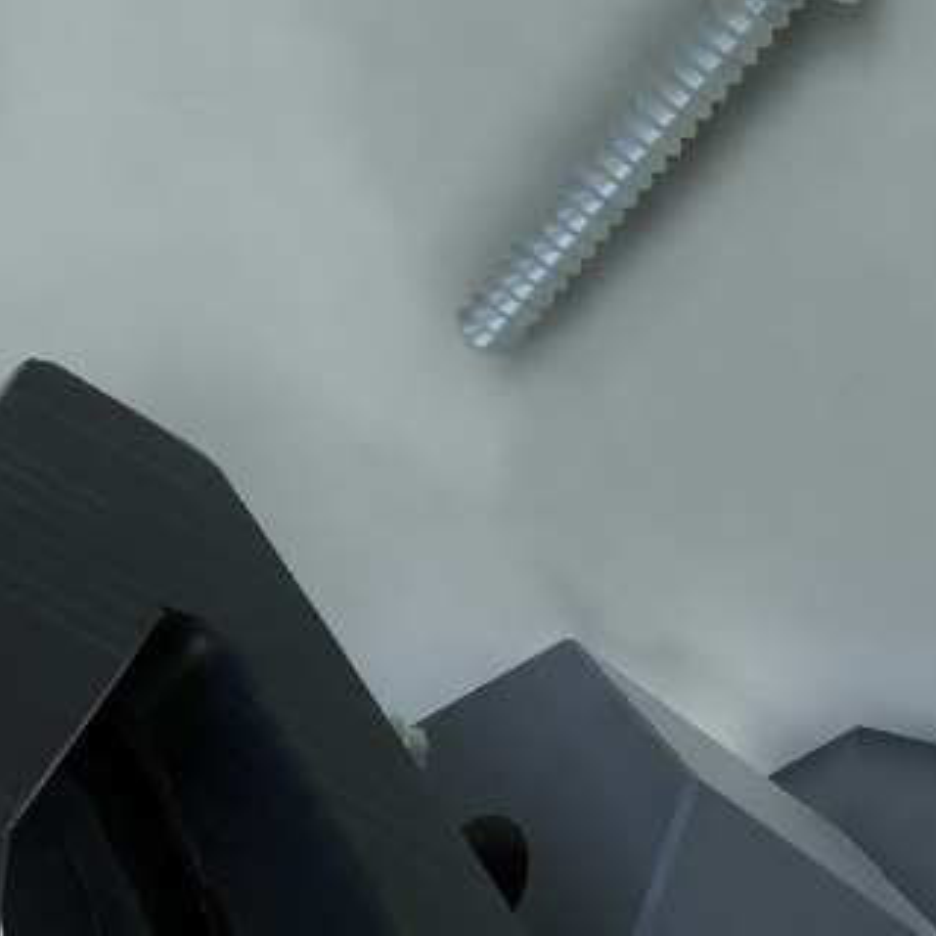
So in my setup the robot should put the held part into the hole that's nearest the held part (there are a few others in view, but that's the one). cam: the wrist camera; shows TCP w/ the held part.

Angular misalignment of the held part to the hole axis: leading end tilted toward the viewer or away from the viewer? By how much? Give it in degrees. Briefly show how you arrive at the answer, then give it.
If it were straight, the held part would be seen about 55° from end-on
It's seen about 60° from end-on
Its tail end leans 60 - 55 = 5° away from the viewer, so its leading end points toward the viewer
Final answer: Toward, 5 degrees
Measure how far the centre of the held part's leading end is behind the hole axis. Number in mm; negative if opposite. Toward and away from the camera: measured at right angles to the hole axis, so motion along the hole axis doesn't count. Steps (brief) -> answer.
Leading end at [415, 777], hole at [472, 885]
Gap along the axis ≈ 8.6 mm
Pushed straight in, it lands at [539, 860]
Its miss has a component of 45.8 px toward the viewer
Scale that way ≈ 13.01 px/mm
Offset = 45.8 / 13.01 = 3.5 mm
Final answer: -3.5
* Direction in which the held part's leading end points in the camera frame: [0.80, 0.54, 0.24]
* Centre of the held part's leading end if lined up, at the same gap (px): [349, 804]
